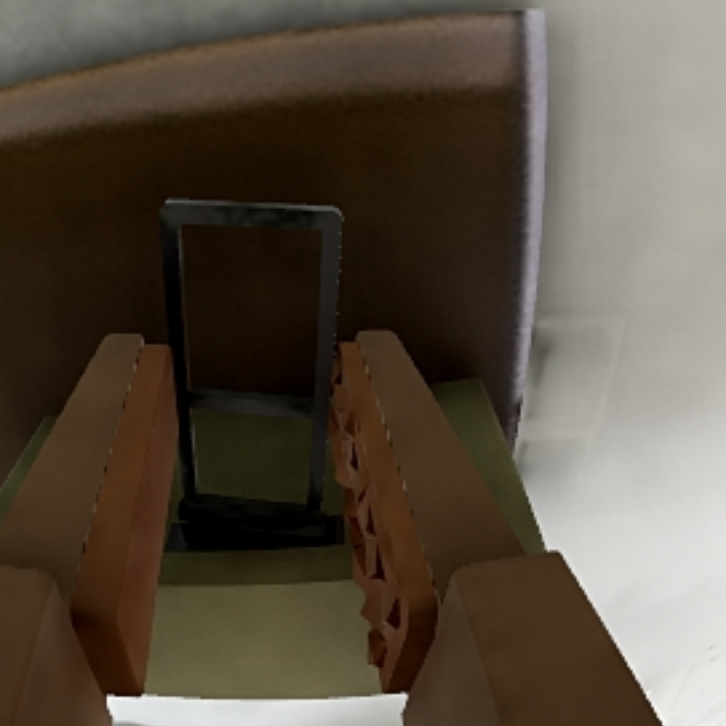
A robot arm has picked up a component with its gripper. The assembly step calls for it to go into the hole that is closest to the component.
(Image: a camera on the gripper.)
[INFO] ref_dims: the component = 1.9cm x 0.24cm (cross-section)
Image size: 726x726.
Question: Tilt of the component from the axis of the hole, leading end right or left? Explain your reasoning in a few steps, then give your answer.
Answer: Leading end at [251, 523]
30 mm back along its center line: [249, 323]
If it were straight, that would be at [201, 323]
The difference has a component of 46.2 px right
At about 9.72 px/mm, that's 46.2 / 9.72 = 4.8 mm
Its rear end leans asin(4.8 / 30) = 9° that way, so its leading end points left
Answer: Left

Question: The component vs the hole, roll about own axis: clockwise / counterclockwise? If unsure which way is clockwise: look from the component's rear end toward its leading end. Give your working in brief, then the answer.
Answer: Across its leading end, its midline runs from [180, 514] to [325, 530]
Matched to the hole, that would run from [179, 517] to [325, 527]
So it's rolled about 4° clockwise
Answer: Clockwise

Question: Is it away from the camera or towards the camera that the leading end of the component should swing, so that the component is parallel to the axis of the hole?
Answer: Towards

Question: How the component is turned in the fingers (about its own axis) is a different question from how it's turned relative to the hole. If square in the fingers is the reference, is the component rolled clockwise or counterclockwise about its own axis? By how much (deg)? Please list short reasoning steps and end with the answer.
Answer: Across its leading end, its midline runs from [180, 514] to [325, 530]
Square in the fingers, that would run from [178, 523] to [324, 521]
So it's rolled about 10° clockwise
Answer: 10° clockwise

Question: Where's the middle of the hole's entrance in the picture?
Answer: [253, 535]

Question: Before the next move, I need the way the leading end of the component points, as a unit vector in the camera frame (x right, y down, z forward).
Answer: [0.00, 0.92, 0.39]

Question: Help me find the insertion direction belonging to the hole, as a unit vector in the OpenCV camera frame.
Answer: [0.16, 0.92, 0.35]

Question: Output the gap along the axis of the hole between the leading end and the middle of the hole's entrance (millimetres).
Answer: 2.4

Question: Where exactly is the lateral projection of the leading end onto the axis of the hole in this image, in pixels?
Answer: [250, 523]

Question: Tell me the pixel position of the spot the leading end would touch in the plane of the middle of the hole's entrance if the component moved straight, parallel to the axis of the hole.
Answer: [255, 535]

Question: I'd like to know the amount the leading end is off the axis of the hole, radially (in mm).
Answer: 0.2
